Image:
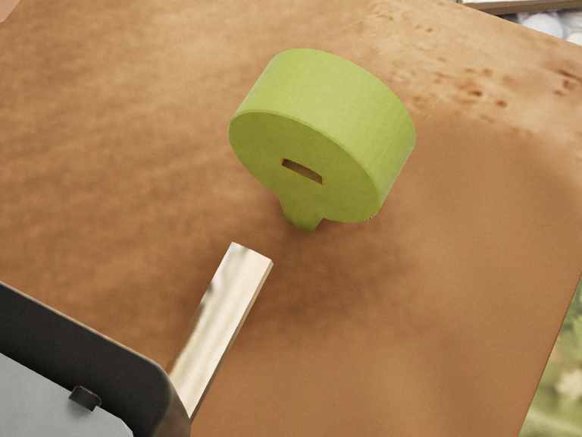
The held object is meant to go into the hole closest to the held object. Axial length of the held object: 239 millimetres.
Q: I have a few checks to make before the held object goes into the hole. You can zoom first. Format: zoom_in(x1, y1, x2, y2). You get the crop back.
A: zoom_in(80, 60, 420, 400)
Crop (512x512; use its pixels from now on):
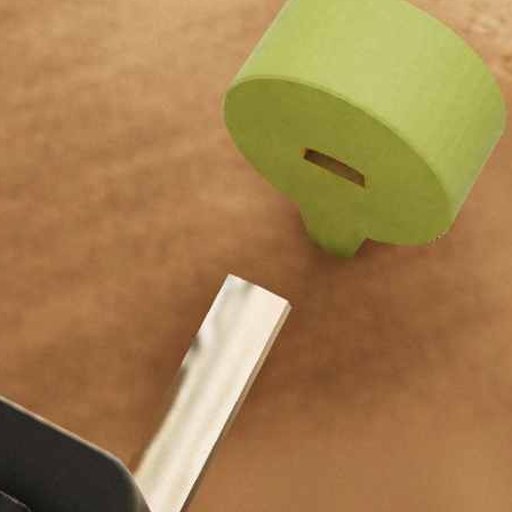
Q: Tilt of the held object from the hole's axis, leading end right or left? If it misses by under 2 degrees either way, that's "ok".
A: left
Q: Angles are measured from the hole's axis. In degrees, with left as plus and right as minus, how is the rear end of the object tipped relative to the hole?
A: -4.0°
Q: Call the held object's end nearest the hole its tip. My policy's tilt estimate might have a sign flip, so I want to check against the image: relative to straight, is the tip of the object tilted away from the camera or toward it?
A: The tip is tilted toward the camera.
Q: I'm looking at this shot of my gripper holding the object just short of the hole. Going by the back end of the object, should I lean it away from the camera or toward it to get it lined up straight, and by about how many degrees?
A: Toward the camera, 9.2°
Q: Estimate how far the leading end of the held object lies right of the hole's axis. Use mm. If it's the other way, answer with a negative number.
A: 0.1
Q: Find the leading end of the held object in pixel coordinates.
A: [259, 289]
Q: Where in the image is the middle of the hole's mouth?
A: [334, 165]
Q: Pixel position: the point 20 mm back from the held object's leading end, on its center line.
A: [209, 385]
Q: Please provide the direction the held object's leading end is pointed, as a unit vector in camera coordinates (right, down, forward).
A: [0.44, -0.86, 0.24]
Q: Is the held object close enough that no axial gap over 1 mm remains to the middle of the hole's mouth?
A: no
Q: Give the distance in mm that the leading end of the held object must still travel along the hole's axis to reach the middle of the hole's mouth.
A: 29.9 mm
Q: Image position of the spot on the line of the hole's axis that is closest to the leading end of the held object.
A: [258, 289]
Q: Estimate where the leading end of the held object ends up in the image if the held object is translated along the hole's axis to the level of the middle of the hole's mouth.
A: [334, 166]
